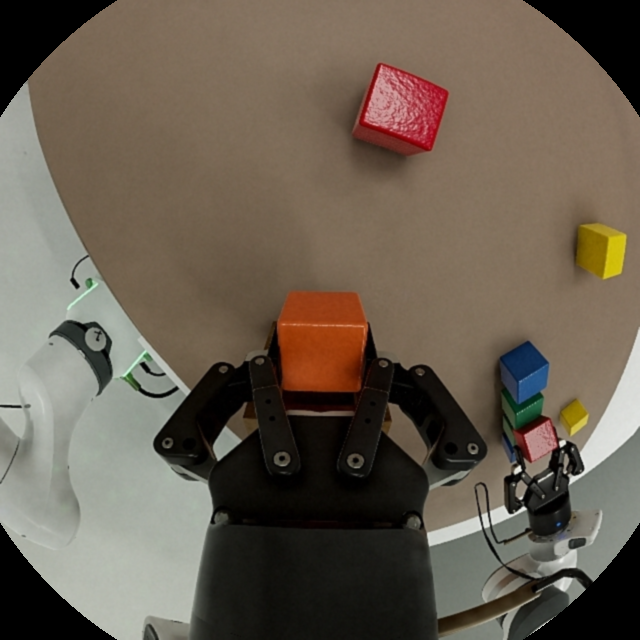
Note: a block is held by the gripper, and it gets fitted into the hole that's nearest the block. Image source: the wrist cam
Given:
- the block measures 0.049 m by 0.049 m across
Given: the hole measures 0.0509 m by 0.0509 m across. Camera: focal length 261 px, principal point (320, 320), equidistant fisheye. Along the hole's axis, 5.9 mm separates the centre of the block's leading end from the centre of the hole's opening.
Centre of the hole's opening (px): (318, 377)
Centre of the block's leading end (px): (321, 369)
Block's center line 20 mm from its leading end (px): (322, 345)
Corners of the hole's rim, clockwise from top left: (286, 354), (351, 356), (357, 405), (277, 403)
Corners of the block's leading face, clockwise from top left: (291, 349), (353, 351), (360, 393), (282, 391)
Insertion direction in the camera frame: [-0.01, 0.86, 0.50]
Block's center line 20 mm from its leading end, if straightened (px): (322, 346)
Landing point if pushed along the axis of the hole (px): (321, 375)
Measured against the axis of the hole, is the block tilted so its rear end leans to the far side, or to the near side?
Far side
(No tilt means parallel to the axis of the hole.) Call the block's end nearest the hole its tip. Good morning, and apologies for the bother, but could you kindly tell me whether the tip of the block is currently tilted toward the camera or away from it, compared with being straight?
Toward
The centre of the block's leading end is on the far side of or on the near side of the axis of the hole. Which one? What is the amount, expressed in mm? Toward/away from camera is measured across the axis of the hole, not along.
2 mm to the far side
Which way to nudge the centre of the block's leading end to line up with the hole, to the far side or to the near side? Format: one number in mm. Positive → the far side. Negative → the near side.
-2
